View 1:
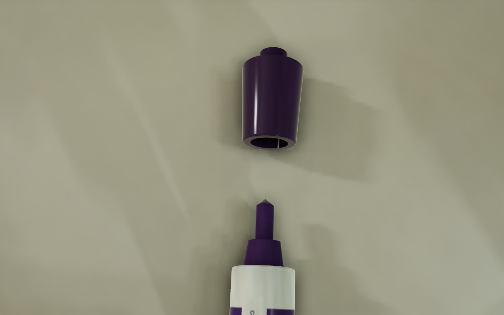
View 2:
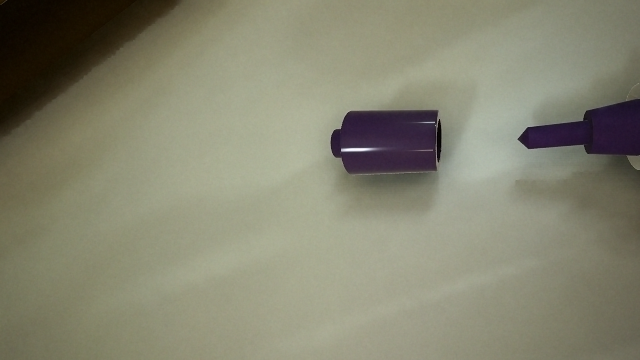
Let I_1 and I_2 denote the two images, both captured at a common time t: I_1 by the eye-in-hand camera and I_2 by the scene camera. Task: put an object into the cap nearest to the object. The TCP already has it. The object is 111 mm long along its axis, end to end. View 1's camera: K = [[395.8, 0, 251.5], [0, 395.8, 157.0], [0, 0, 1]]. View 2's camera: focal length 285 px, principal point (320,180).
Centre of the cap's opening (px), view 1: (269,143)
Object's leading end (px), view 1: (265,199)
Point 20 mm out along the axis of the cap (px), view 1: (265,210)
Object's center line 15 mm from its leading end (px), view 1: (263,252)
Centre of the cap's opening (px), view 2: (439,140)
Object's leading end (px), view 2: (517,139)
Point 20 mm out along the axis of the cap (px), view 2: (534,138)
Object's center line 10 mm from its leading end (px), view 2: (574,133)
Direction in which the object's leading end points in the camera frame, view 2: [-0.84, 0.04, 0.54]
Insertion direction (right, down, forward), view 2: [-0.88, -0.03, 0.47]
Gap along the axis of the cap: 17 mm
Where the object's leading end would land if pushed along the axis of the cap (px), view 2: (438,141)
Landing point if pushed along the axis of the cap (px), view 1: (268,142)
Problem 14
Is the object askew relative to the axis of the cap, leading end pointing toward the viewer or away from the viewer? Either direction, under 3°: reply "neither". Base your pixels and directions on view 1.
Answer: Away
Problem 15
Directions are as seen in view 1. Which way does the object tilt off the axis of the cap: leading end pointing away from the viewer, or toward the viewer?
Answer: Away
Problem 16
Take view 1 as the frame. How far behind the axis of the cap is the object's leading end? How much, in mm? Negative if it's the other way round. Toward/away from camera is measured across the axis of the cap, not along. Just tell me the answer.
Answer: 0
